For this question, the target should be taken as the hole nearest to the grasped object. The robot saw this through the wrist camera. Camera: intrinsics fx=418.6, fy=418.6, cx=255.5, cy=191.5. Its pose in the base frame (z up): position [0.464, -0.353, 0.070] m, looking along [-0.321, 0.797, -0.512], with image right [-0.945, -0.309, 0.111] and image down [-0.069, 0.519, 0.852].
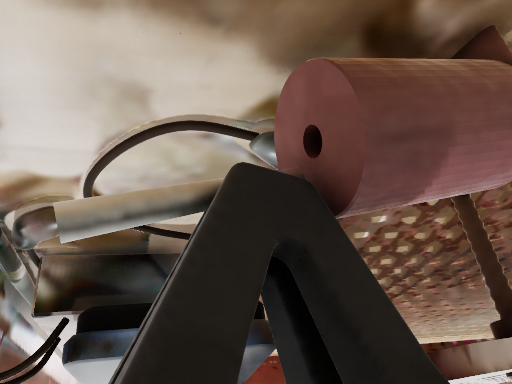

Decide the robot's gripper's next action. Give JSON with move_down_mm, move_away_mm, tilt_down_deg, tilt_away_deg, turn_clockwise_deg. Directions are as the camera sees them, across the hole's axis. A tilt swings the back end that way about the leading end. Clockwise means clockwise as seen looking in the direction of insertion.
{"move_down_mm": -6.2, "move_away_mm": -2.5, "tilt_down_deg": -2, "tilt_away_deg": 0, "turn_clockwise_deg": 0}

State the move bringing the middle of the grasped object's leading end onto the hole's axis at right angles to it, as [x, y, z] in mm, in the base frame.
[0.9, -5.4, -3.8]

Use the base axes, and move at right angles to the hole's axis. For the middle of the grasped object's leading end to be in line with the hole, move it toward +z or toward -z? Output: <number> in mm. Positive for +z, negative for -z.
-4

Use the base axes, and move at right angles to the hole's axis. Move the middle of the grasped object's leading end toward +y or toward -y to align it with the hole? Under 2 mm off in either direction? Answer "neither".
-y

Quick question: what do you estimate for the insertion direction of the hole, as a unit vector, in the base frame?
[-0.97, 0.00, -0.23]

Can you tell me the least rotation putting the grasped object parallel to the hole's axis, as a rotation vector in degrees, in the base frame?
[0, 2, -1]

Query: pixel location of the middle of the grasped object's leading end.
(298, 178)

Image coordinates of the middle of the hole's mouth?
(312, 141)

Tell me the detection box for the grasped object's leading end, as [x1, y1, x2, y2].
[292, 167, 305, 190]

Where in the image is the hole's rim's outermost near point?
(322, 139)

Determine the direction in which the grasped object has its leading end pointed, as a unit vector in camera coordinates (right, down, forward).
[0.89, -0.17, 0.43]

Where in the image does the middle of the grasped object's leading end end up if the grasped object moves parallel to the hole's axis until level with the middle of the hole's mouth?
(308, 177)
